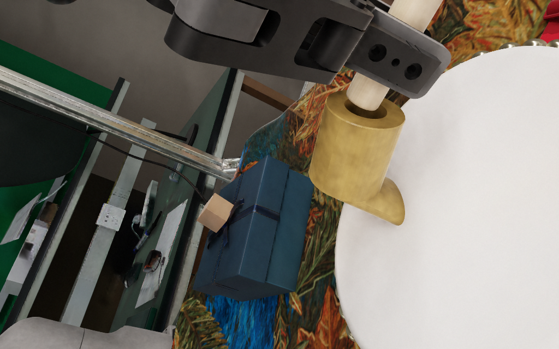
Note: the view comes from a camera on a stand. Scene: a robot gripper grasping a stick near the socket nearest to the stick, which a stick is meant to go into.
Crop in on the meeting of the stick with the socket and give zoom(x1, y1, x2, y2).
zoom(250, 0, 450, 200)
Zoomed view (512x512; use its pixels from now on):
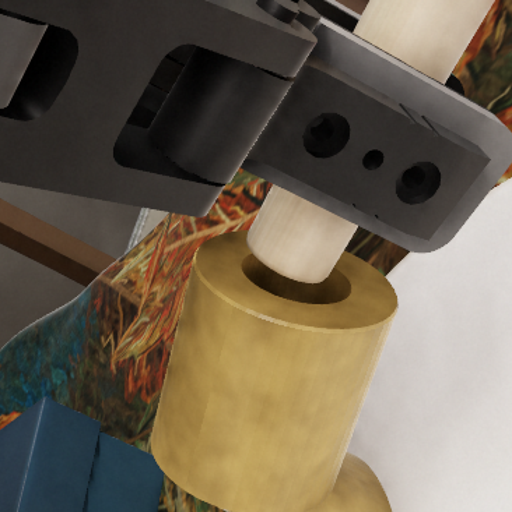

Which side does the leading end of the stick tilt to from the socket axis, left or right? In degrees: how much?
left, 13 degrees

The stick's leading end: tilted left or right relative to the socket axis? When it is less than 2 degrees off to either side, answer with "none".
left

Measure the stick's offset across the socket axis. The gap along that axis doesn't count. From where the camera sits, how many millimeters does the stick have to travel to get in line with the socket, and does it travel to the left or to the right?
2.7 mm, to the right

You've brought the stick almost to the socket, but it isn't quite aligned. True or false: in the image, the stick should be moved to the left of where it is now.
False

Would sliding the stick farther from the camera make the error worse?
No

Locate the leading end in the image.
(283, 261)

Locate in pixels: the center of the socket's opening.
(296, 276)

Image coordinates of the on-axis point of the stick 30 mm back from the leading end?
(377, 95)

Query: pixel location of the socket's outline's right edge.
(351, 290)

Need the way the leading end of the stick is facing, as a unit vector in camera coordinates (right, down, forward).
[-0.37, 0.75, 0.54]

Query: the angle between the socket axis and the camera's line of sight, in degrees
65 degrees

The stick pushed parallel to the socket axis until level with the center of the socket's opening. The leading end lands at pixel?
(278, 279)

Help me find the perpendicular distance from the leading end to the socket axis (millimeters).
4.1 mm
